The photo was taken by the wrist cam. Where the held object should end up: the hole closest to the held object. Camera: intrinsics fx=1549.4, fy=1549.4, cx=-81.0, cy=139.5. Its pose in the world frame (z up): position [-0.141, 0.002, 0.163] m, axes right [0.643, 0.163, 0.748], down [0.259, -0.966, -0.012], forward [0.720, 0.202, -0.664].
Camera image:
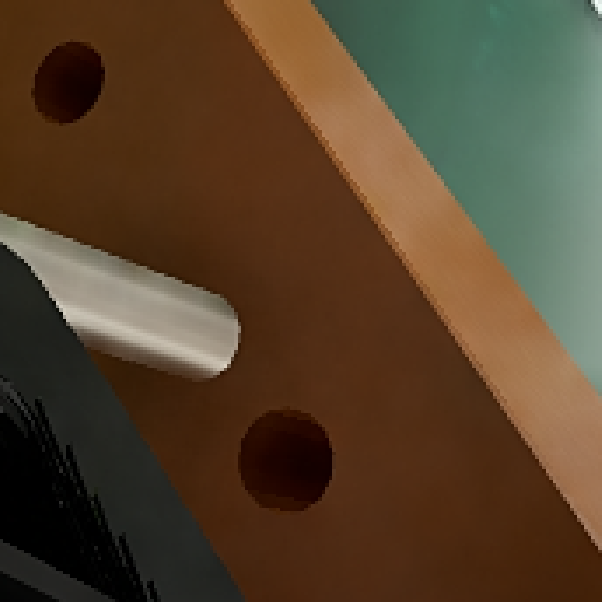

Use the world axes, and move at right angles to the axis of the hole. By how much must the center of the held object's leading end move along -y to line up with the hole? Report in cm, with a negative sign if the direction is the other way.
0.7

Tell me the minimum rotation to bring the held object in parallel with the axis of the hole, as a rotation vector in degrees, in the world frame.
[0, 4, 1]

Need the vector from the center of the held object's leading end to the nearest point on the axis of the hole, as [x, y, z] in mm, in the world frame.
[0.0, -6.8, -1.5]

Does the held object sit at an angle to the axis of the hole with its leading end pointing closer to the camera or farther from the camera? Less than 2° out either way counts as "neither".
Closer

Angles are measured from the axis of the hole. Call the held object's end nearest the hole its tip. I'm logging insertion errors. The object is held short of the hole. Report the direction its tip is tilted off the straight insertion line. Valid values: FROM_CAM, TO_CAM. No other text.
TO_CAM

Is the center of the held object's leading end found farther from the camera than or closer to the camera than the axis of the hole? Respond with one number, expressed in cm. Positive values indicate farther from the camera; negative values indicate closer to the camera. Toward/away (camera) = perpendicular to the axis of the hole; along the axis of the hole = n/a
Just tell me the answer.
0.0

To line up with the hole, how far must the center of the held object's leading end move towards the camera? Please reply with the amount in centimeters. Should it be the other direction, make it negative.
0.0

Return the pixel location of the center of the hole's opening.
(285, 460)

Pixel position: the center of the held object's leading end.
(206, 337)

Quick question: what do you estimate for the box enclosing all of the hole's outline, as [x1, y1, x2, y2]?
[238, 408, 333, 513]

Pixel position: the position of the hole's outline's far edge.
(239, 446)

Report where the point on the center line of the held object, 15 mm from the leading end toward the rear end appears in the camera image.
(71, 291)

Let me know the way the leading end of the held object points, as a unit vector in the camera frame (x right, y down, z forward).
[0.69, 0.28, 0.67]

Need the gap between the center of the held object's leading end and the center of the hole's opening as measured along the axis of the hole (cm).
1.6 cm

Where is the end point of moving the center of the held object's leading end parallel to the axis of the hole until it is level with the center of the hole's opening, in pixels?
(312, 372)

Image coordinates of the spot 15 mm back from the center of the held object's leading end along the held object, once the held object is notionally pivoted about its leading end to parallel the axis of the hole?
(83, 297)
